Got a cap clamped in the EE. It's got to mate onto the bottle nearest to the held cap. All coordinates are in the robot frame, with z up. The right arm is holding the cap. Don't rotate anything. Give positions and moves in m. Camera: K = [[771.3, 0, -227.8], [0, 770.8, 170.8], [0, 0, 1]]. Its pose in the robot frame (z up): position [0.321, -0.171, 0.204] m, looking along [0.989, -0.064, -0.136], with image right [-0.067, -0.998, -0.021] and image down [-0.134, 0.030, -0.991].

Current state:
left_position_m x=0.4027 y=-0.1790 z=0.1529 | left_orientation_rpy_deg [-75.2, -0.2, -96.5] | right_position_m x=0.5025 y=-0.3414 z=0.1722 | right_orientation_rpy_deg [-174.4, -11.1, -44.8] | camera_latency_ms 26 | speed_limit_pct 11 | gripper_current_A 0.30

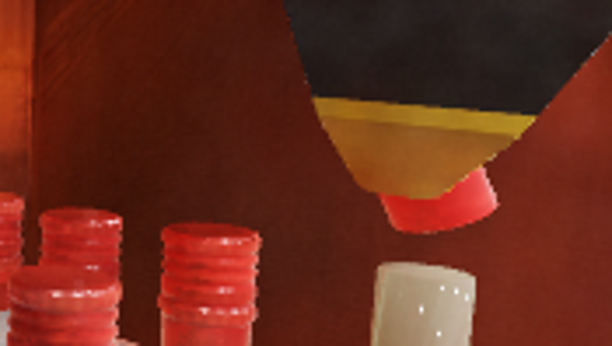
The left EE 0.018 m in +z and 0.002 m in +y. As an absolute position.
x=0.4027 y=-0.1770 z=0.1709
